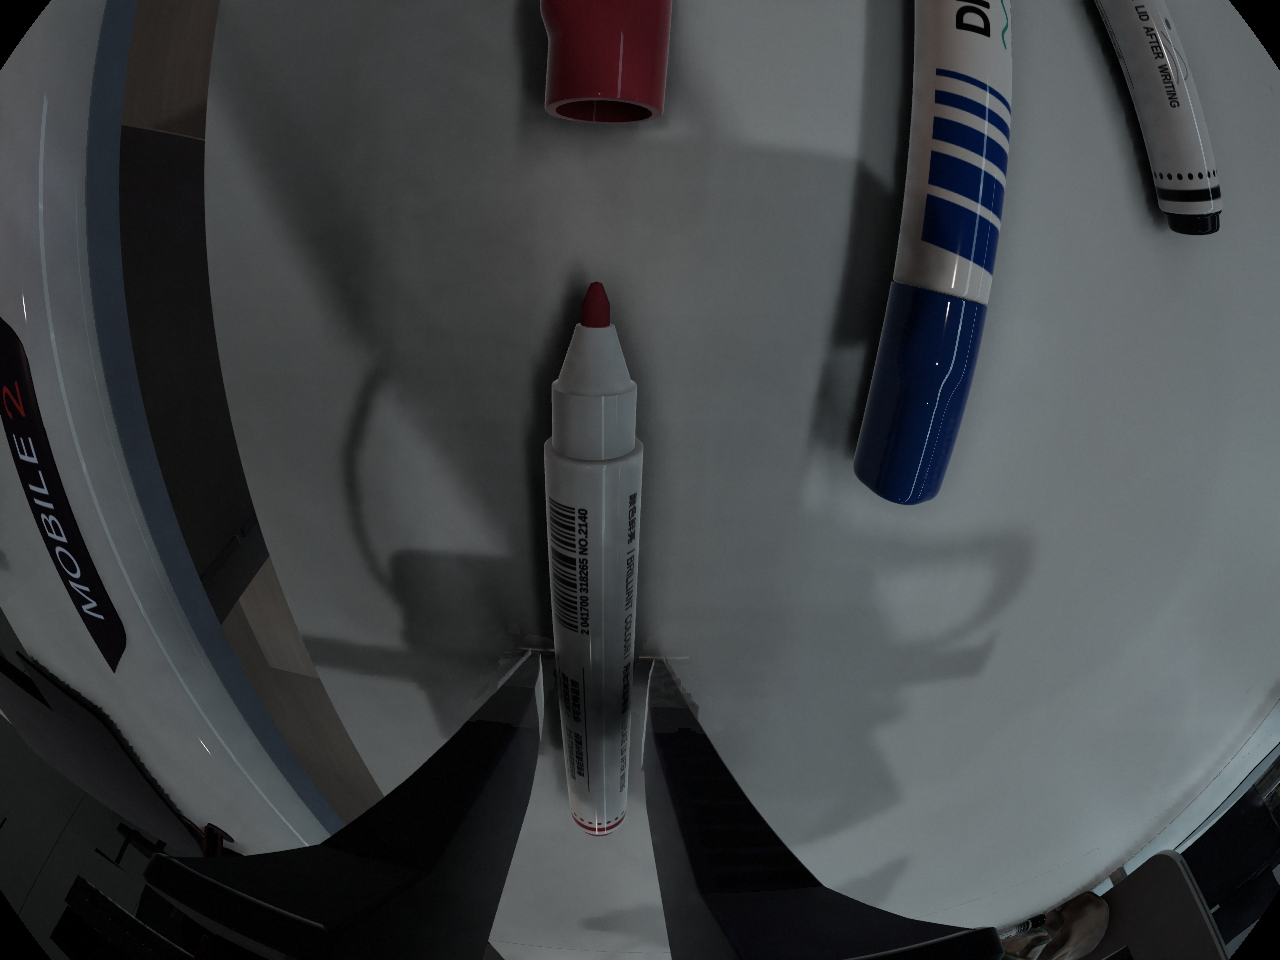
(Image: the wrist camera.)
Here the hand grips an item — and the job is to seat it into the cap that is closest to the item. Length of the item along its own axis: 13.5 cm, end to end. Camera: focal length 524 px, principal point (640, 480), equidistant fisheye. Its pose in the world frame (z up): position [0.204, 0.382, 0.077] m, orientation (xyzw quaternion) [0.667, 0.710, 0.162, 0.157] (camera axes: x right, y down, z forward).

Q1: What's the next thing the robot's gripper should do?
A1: It's lined up and straight, so slide it straight in.

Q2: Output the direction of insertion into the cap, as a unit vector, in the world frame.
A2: [-1.00, 0.00, 0.00]

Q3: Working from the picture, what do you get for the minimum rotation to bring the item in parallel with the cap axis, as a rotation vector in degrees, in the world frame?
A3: [0, 0, -1]

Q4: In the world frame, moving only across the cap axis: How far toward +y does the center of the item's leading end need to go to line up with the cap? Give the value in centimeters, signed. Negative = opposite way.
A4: -0.02
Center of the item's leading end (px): (596, 281)
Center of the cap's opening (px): (603, 111)
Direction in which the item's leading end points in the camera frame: [0.04, -0.90, -0.44]
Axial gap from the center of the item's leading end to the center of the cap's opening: 2.30 cm
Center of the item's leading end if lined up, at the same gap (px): (594, 282)
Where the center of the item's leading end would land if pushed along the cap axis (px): (606, 115)
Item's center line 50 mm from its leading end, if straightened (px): (588, 586)
